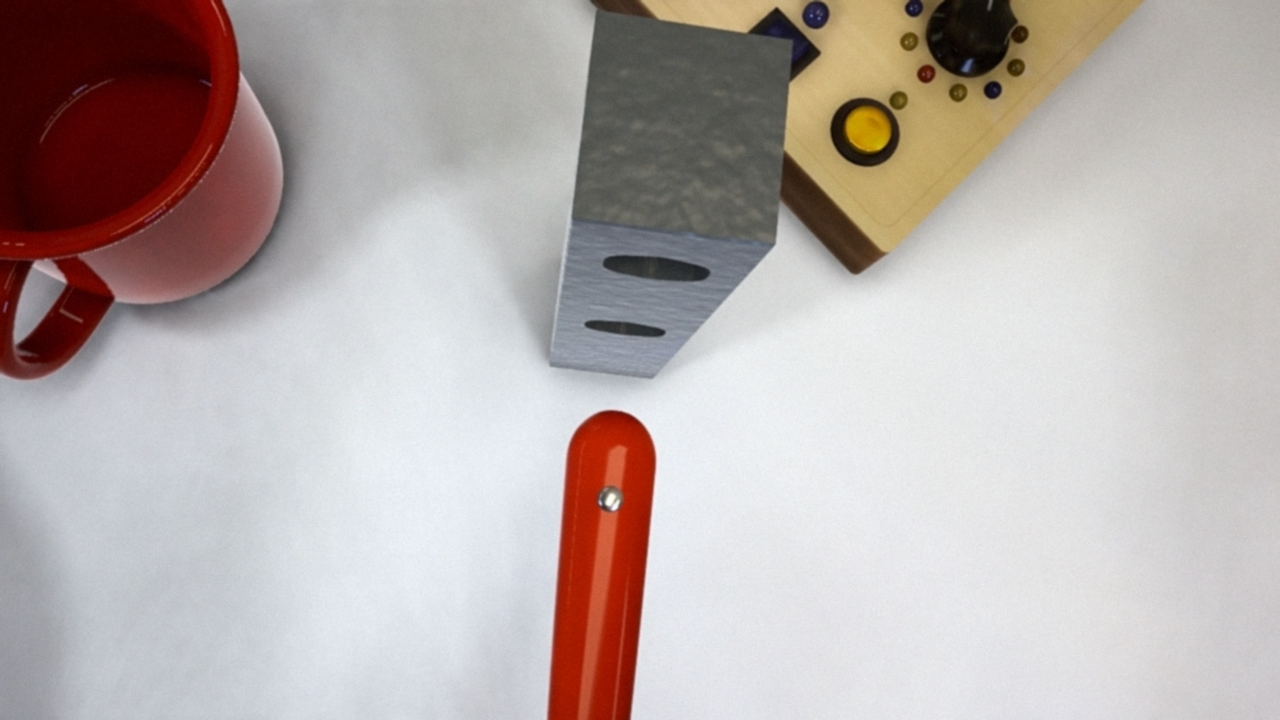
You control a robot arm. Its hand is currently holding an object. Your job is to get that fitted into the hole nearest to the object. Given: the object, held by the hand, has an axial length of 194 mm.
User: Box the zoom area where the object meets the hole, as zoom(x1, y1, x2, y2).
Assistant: zoom(330, 90, 960, 720)
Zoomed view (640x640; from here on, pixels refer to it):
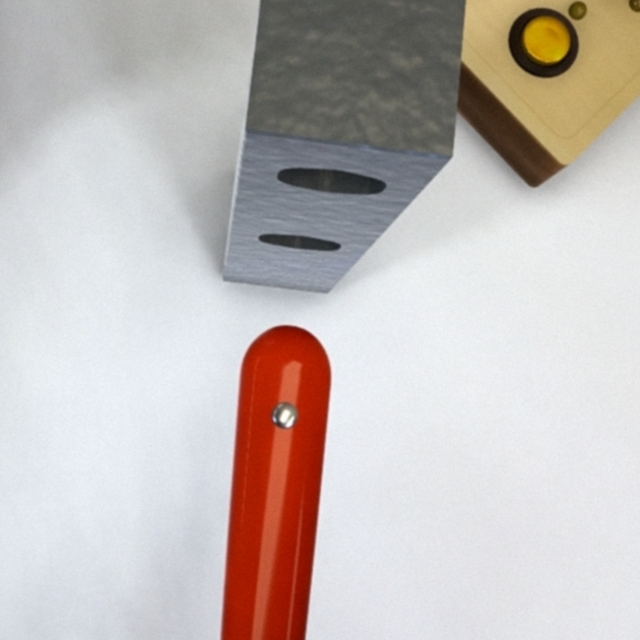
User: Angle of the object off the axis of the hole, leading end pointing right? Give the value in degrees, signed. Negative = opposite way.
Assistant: -1
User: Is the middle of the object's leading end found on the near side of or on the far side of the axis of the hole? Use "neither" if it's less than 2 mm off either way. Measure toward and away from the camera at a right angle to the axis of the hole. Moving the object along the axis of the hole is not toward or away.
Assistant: far side
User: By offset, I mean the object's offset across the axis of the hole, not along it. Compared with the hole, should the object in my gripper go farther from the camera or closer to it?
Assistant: It should go closer to the camera.
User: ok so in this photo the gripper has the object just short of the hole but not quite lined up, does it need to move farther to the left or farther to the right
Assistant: farther to the right
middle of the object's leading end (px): (289,325)
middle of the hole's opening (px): (331,181)
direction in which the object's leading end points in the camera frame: [0.08, -0.98, 0.17]
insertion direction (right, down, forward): [0.10, -0.98, 0.17]
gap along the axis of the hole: 26 mm
